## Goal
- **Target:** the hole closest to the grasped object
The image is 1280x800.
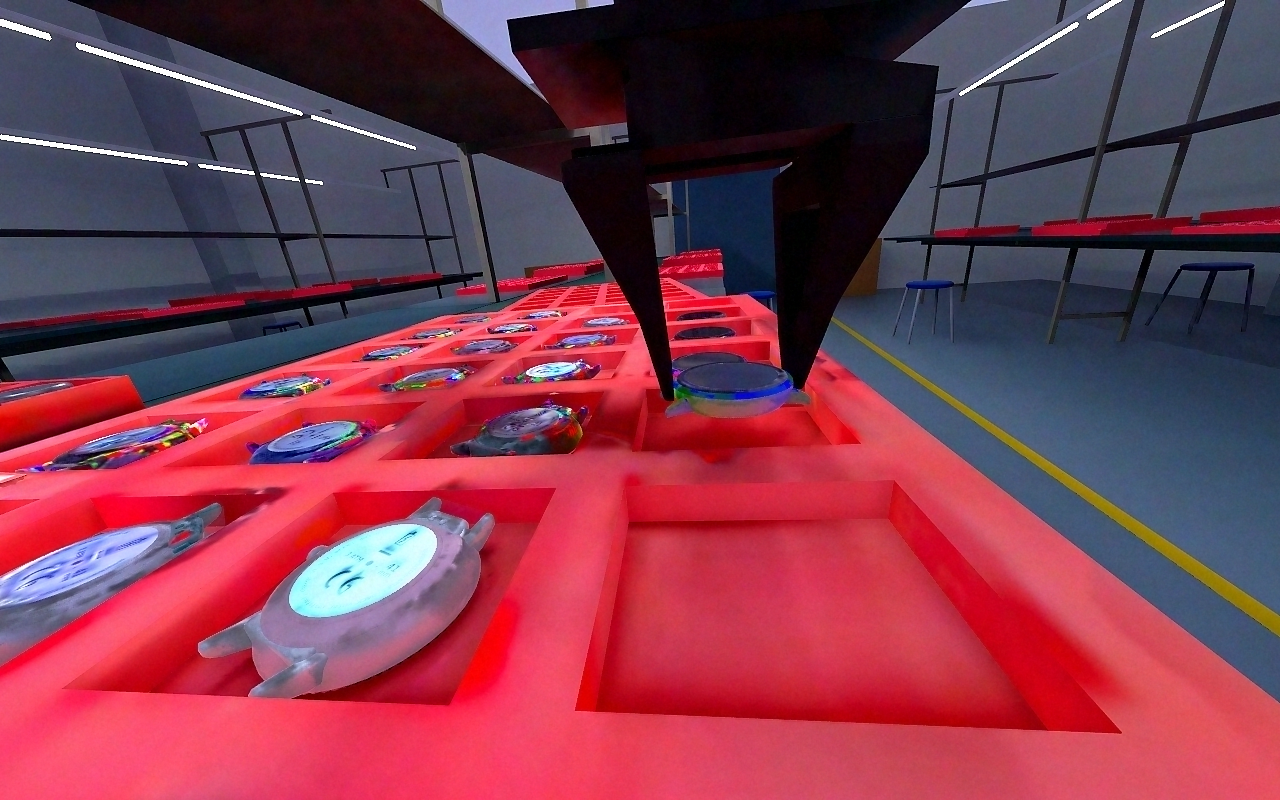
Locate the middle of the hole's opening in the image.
(731, 411)
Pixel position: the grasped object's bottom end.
(730, 403)
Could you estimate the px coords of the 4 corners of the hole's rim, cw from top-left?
(645, 389), (805, 381), (862, 444), (630, 452)
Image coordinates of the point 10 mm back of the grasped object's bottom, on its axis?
(730, 377)
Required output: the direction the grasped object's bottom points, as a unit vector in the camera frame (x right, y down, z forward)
[0.08, 0.94, 0.33]
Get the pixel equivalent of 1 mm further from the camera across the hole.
1.0
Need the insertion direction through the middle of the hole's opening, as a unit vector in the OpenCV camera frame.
[0.08, 0.93, 0.35]
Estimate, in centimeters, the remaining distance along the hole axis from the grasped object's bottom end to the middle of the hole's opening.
0.19 cm
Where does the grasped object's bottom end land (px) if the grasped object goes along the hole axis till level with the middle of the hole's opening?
(730, 407)
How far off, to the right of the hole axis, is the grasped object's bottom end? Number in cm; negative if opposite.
-0.02
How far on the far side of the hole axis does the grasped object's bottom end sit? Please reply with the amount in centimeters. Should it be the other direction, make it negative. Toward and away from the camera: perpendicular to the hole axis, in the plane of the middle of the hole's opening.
0.33
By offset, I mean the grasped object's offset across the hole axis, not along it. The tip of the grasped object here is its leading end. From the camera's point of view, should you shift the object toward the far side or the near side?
The near side
